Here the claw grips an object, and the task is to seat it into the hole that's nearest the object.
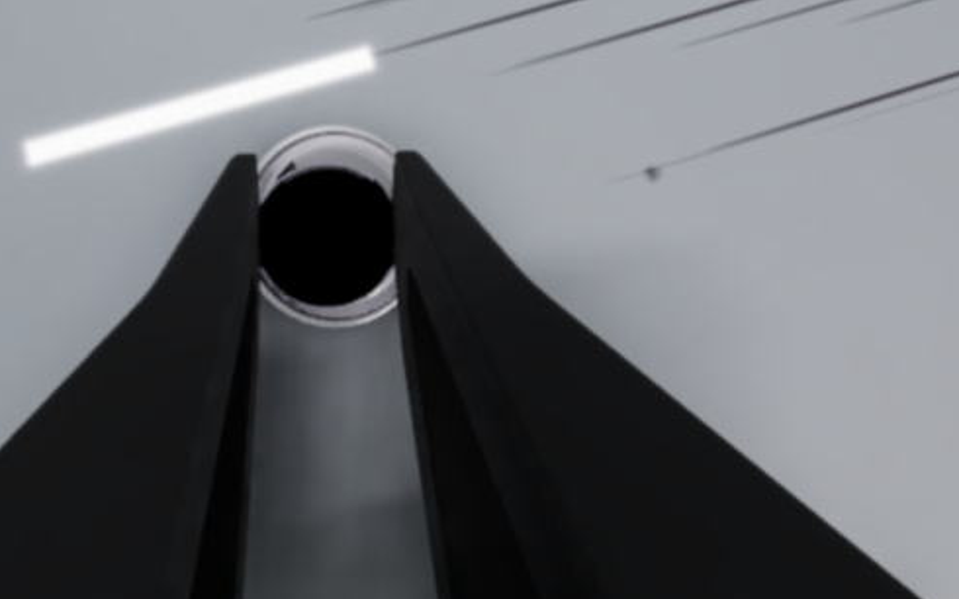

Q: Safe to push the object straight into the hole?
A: No. Swing the object's tail end 19 deg up in the image, pivoting on its leading end. Shift the object 1.7 mm right. Then slide it straight in.
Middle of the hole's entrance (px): (336, 223)
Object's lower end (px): (326, 229)
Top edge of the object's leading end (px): (326, 159)
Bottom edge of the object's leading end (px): (325, 299)
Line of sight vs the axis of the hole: 3 deg
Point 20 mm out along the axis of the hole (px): (345, 226)
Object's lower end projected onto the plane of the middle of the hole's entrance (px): (324, 228)
